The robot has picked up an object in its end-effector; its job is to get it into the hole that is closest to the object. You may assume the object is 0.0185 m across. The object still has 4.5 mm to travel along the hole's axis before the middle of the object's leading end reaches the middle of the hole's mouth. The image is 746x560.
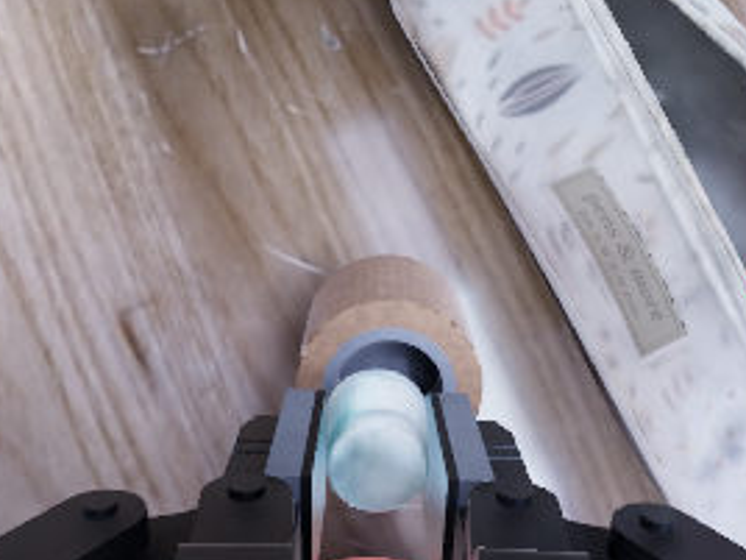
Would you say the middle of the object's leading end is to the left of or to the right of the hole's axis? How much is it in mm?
Left, 2.4 mm

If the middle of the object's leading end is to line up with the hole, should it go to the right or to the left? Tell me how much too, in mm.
Right, 2.4 mm

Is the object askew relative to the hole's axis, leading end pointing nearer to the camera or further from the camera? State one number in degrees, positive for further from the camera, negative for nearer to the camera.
0.0

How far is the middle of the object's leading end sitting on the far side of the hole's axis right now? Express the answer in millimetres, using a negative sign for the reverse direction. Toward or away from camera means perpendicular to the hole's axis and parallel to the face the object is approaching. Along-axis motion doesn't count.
3.1

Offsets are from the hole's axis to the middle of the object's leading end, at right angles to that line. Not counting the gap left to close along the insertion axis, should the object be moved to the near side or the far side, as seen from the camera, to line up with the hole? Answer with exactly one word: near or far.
near

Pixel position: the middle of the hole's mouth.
x=389, y=391

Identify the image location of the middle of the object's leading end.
x=376, y=417

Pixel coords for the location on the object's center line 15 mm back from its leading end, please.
x=377, y=456

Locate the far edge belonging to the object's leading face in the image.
x=377, y=462

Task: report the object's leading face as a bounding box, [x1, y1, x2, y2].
[325, 369, 428, 462]

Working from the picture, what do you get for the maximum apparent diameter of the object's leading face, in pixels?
103 px

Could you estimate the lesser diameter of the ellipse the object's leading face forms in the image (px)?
93 px

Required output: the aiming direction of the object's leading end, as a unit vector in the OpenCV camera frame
[0.01, -0.46, 0.89]

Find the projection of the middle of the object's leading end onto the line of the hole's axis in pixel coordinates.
x=389, y=401

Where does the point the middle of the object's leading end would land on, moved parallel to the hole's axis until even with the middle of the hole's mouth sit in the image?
x=376, y=406

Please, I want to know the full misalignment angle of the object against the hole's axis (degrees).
0.3°
